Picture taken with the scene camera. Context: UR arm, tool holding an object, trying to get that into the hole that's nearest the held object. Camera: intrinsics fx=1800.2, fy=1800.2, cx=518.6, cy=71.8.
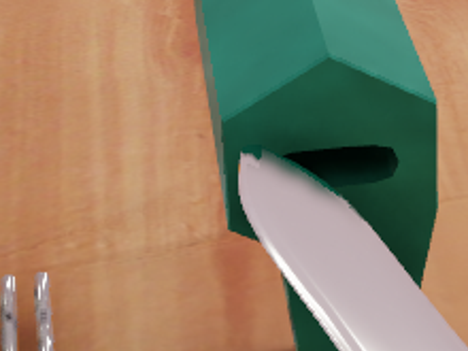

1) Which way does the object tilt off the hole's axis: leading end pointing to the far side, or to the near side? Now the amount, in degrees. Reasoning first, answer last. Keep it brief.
Leading end at [250, 148]
30 mm back along its center line: [371, 308]
If it were straight, that would be at [277, 292]
The difference has a component of 47.4 px to the far side
At about 8.87 px/mm, that's 47.4 / 8.87 = 5.3 mm
Its rear end leans asin(5.3 / 30) = 10° that way, so its leading end points to the near side
So: 10° to the near side
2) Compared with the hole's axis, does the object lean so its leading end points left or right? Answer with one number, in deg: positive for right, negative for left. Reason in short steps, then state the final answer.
Leading end at [250, 148]
30 mm back along its center line: [371, 308]
If it were straight, that would be at [277, 292]
The difference has a component of 87.1 px right
At about 10.56 px/mm, that's 87.1 / 10.56 = 8.2 mm
Its rear end leans asin(8.2 / 30) = 16° that way, so its leading end points left
So: -16
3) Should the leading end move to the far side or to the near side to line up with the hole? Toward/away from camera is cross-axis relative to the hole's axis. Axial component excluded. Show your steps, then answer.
Leading end at [250, 148], hole at [333, 167]
Gap along the axis ≈ 1.8 mm
Pushed straight in, it lands at [248, 141]
Its miss has a component of 45.4 px to the near side
Scale that way ≈ 7.98 px/mm
Offset = 45.4 / 7.98 = 5.7 mm
So: Far side
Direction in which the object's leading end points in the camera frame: [-0.50, -0.48, 0.72]
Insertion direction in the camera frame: [-0.22, -0.41, 0.88]
